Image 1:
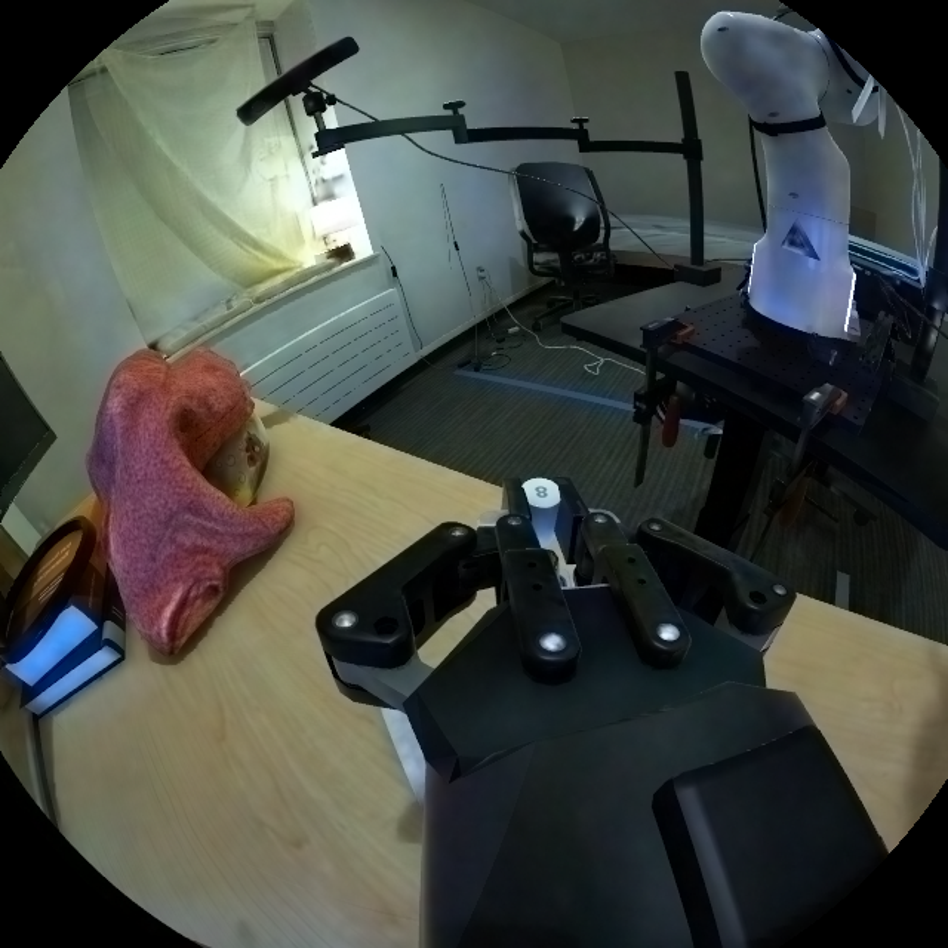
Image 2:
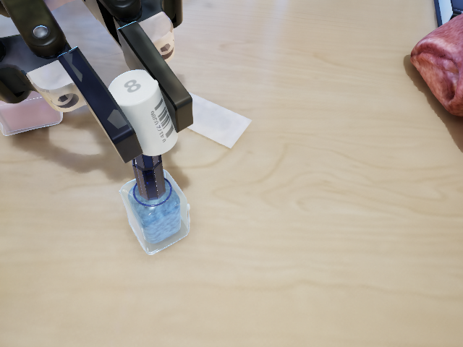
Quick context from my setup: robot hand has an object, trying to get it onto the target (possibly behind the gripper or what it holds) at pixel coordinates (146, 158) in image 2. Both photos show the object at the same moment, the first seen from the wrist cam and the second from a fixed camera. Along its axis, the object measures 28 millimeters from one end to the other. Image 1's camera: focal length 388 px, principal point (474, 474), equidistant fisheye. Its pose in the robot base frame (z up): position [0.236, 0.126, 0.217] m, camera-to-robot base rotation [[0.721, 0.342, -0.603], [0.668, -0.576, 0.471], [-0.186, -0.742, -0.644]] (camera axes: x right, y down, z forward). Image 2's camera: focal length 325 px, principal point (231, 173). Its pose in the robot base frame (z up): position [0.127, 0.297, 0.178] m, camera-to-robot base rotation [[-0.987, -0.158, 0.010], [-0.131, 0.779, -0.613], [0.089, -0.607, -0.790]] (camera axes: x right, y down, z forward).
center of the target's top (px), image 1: (544, 559)
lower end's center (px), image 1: (533, 534)
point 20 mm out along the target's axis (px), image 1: (542, 533)
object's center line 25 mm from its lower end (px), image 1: (540, 496)
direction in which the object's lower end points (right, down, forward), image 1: [-0.01, 0.73, 0.69]
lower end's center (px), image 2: (156, 138)
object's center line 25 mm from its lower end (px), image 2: (134, 91)
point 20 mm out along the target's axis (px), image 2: (141, 126)
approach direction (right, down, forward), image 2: [-0.09, 0.61, 0.79]
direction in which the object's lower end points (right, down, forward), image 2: [0.10, 0.54, 0.84]
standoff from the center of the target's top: 15.0 mm
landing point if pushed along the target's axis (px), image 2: (159, 162)
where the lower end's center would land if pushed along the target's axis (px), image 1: (535, 553)
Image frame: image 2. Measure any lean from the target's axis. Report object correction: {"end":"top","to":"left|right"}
{"end":"top","to":"right"}
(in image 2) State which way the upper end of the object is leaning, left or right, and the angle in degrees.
Left, 12 degrees
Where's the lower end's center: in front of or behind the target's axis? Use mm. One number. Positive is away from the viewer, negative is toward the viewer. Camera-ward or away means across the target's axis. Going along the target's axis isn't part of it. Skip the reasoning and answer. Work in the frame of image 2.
-2.8
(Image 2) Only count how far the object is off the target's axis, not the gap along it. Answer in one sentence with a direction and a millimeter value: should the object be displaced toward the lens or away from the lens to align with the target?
It should be displaced 2.8 mm away from the lens.
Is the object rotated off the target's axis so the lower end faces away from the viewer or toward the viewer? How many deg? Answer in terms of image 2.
away, 2°
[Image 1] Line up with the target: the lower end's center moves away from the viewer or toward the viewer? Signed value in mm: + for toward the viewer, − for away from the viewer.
4.3
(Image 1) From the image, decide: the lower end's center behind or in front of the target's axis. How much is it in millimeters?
behind, 4.3 mm
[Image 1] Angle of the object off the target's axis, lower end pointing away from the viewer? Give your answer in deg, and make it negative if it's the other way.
2
